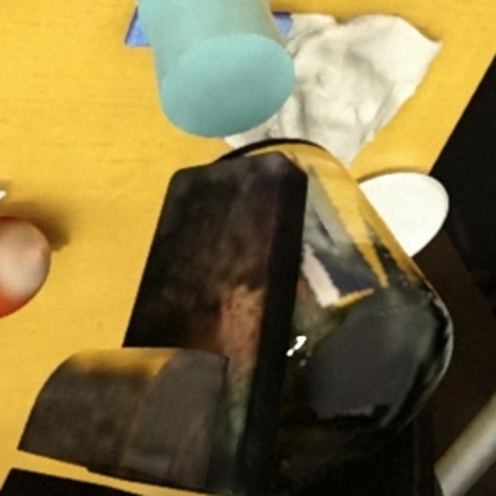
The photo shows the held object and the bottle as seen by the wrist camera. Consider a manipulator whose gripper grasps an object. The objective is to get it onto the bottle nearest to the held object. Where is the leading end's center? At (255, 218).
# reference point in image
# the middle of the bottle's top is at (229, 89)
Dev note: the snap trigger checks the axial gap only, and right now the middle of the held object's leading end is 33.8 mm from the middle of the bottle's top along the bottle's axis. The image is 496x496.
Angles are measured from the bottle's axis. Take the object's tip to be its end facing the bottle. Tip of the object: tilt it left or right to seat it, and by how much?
Right by 8°
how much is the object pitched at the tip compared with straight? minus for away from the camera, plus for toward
-4°
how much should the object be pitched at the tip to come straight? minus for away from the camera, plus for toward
+4°
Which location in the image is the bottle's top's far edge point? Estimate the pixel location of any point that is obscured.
(243, 135)
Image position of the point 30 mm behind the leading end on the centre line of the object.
(332, 381)
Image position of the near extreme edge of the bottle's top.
(214, 36)
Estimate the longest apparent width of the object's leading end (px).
204 px
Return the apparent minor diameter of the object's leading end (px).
130 px
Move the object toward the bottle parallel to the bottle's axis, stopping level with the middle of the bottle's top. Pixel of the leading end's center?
(219, 92)
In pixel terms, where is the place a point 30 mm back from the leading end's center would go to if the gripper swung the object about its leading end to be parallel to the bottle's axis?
(307, 401)
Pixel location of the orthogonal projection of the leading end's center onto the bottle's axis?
(268, 214)
